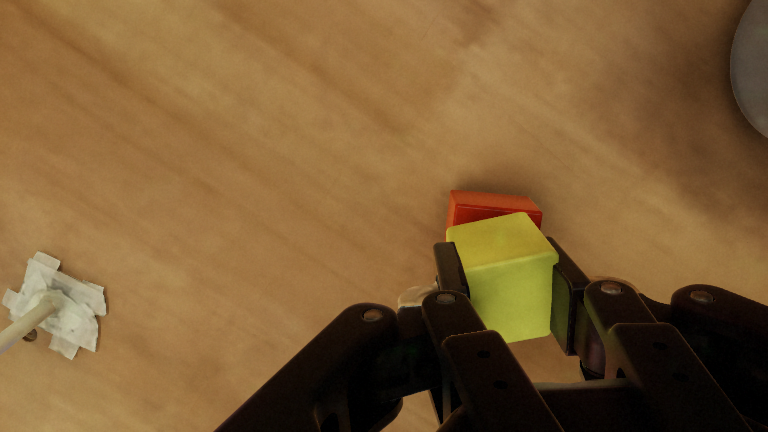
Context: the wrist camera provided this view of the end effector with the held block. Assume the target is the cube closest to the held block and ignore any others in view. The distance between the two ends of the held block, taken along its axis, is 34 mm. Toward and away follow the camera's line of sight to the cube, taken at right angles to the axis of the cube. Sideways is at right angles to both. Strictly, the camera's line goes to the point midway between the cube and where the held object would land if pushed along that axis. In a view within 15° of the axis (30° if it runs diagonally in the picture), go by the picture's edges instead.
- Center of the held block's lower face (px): (485, 255)
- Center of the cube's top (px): (493, 249)
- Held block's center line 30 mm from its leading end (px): (504, 297)
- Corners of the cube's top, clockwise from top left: (454, 204), (544, 211), (531, 293), (445, 285)
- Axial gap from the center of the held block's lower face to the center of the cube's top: 0.0096 m
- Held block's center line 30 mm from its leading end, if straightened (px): (498, 286)
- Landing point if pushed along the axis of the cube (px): (481, 246)
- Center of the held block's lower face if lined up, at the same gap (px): (497, 257)
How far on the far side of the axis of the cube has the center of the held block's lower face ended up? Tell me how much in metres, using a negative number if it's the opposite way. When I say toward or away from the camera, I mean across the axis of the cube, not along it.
-0.0028
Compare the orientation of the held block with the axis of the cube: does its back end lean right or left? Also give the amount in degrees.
0°
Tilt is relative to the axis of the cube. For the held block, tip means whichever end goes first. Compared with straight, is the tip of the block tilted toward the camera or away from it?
The tip is tilted 8° toward the camera.
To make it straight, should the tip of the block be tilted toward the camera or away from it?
The tip should be tilted 8° away from the camera.
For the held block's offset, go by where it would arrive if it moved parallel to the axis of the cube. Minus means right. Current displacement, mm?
3.6 mm
